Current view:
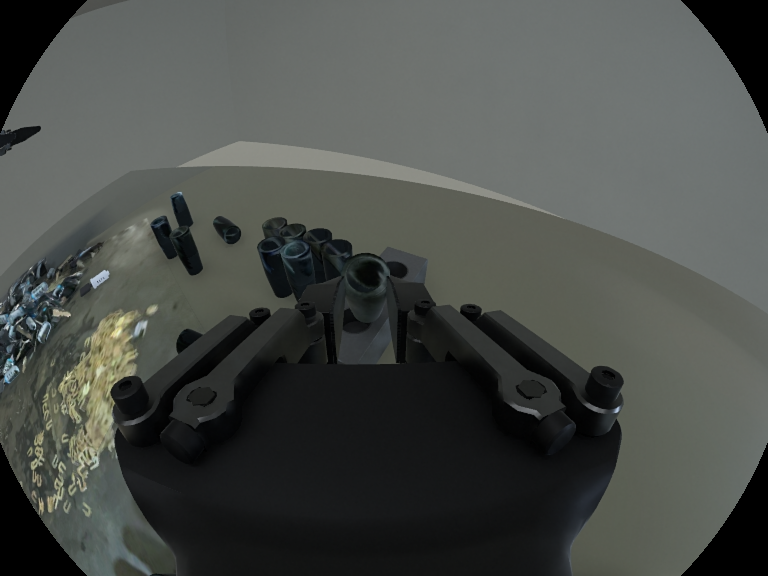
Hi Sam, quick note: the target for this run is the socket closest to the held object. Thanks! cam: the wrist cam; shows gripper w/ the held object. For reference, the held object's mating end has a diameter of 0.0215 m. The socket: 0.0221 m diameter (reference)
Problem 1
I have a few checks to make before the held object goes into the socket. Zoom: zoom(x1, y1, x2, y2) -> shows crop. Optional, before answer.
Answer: zoom(250, 200, 420, 370)
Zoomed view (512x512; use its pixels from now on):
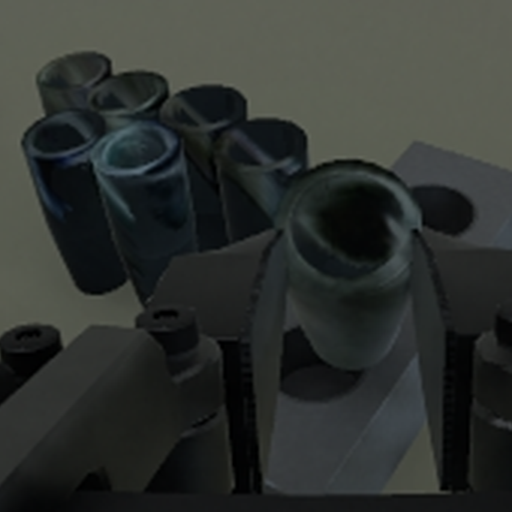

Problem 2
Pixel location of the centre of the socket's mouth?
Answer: (315, 360)

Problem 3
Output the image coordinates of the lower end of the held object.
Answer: (352, 328)

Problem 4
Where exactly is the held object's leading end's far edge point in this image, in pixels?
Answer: (348, 287)

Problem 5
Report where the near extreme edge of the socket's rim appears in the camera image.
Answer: (317, 400)

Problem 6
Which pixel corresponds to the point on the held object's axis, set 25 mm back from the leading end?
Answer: (350, 285)

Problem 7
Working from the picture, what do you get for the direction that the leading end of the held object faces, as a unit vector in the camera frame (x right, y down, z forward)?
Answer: [-0.04, 0.39, 0.92]

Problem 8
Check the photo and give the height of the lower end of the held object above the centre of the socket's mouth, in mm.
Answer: 7.2

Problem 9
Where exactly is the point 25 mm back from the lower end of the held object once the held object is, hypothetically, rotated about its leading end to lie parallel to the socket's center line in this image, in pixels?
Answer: (348, 241)

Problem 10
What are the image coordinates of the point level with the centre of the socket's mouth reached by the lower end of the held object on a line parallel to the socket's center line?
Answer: (352, 350)

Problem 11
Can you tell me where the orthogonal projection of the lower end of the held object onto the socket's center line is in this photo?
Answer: (313, 338)

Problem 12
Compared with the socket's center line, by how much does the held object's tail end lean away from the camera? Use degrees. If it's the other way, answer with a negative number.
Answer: -24

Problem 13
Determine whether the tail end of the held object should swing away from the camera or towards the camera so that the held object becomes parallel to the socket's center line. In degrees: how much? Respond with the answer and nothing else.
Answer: 24° away

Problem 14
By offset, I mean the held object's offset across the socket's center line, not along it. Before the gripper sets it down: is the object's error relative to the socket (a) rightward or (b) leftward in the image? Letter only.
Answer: a

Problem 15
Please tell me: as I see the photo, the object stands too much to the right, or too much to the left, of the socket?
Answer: Too much to the right

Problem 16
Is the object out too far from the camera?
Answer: Yes
